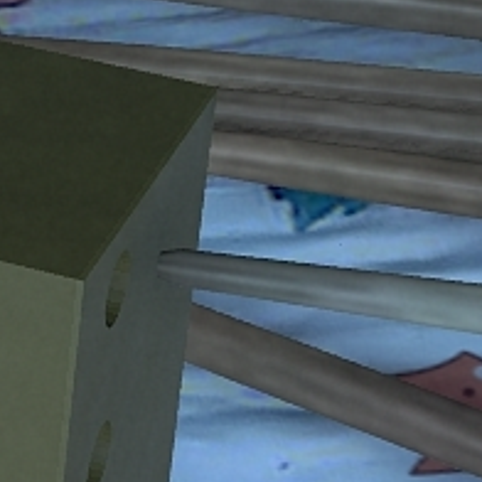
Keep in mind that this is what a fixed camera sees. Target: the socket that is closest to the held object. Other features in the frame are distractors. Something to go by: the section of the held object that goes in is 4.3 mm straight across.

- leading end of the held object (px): (160, 264)
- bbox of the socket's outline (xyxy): [105, 249, 129, 327]
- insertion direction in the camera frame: [-0.93, -0.20, 0.31]
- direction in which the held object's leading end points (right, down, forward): [-0.92, -0.10, 0.39]
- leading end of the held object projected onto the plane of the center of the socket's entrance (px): (127, 256)
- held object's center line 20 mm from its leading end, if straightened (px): (367, 313)
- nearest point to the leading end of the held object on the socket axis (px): (150, 296)

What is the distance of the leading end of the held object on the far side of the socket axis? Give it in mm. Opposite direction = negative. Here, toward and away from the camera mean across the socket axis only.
1

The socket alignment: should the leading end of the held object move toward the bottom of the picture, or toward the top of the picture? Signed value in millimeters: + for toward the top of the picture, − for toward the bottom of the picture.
-3

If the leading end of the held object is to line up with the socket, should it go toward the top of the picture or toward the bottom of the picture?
down
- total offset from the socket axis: 3 mm
